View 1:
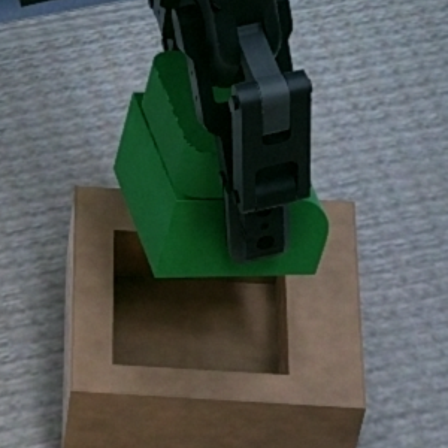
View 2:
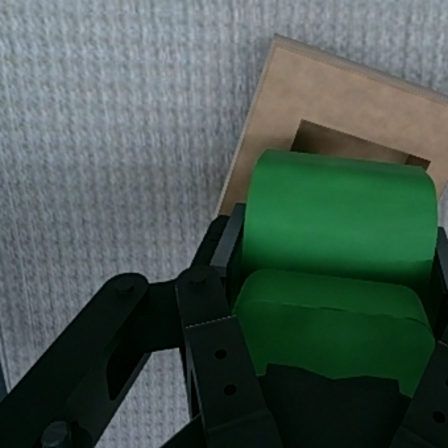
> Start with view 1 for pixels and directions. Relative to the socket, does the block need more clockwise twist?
Yes.
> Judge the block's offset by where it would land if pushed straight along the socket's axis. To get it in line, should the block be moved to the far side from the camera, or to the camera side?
To the camera side, 9.8 mm.
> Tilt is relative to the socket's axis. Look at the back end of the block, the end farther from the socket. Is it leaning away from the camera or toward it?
Away
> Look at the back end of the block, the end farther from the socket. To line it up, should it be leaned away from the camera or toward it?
Toward it
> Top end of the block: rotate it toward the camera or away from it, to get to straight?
Toward
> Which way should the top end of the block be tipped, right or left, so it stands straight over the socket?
It should be tipped left.
